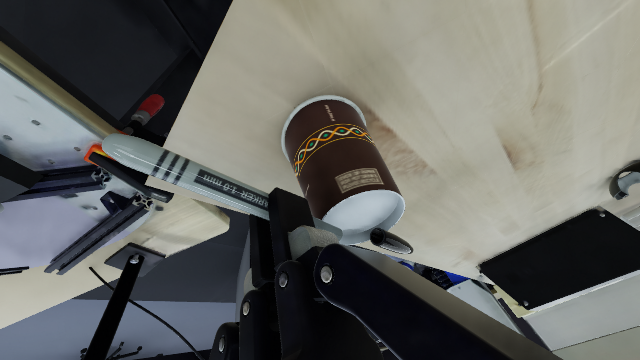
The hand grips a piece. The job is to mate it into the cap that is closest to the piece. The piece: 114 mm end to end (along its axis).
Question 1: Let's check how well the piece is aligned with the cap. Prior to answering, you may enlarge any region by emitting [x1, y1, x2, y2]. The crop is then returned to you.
[280, 190, 400, 310]
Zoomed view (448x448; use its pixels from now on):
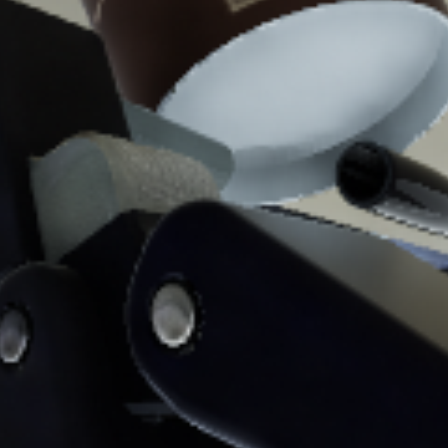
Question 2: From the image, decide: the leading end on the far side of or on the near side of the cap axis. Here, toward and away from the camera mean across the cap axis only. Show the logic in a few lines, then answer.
Leading end at (214, 168), cap at (362, 173)
Gap along the axis ≈ 32.5 mm
Pushed straight in, it lands at (325, 207)
Its miss has a component of 25.0 px to the far side
Scale that way ≈ 4.49 px/mm
Offset = 25.0 / 4.49 = 5.6 mm
So: far side
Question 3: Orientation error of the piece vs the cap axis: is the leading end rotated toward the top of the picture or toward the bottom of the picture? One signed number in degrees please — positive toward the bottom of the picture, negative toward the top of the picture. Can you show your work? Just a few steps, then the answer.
Leading end at (214, 168)
10 mm back along its center line: (172, 151)
If it were straight, that would be at (173, 153)
The difference has a component of 2.1 px toward the top of the picture
At about 6.31 px/mm, that's 2.1 / 6.31 = 0.3 mm
Its rear end leans asin(0.3 / 10) = 2° that way, so its leading end points toward the bottom of the picture
So: 2
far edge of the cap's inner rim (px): (340, 165)
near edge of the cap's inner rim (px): (385, 181)
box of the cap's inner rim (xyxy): [339, 146, 387, 201]
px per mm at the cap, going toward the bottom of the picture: 5.3
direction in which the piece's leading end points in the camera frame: [0.72, 0.42, 0.55]
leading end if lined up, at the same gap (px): (254, 128)
